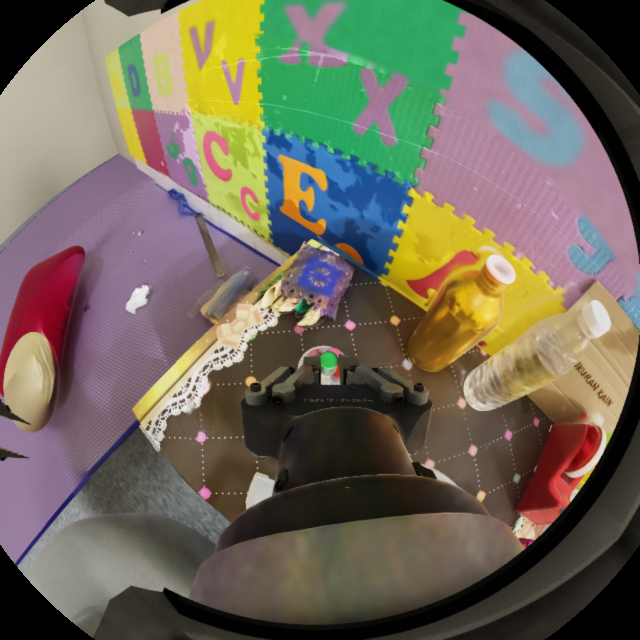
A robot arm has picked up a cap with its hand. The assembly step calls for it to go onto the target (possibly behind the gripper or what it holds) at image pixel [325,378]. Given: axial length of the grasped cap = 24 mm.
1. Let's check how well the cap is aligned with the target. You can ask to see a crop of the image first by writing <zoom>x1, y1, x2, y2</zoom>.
<zoom>280, 330, 380, 430</zoom>
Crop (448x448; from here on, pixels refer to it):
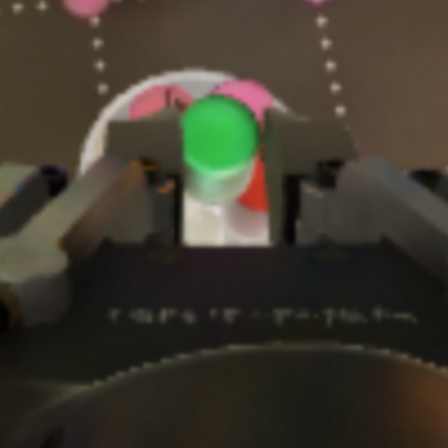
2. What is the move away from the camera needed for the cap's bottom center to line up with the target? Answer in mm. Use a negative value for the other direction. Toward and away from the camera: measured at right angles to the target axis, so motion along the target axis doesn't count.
-1.8
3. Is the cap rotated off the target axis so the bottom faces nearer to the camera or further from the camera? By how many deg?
3.8° further
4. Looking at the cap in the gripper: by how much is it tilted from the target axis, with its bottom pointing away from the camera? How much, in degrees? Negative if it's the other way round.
3.8
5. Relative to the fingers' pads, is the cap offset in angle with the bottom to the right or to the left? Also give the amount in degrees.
0.0°
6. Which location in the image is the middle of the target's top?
(201, 219)
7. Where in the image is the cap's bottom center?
(213, 167)
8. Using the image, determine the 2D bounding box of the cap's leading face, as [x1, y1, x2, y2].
[173, 130, 252, 205]
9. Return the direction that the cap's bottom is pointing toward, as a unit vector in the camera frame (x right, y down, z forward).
[-0.02, 0.44, 0.90]
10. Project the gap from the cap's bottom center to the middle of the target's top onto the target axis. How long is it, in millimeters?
Hard to tell at this size: about 5 to 34 mm. A closer look would settle it.
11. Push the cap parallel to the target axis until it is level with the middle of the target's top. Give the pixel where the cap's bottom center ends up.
(203, 211)
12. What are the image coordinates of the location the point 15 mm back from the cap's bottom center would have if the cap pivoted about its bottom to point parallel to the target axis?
(219, 141)
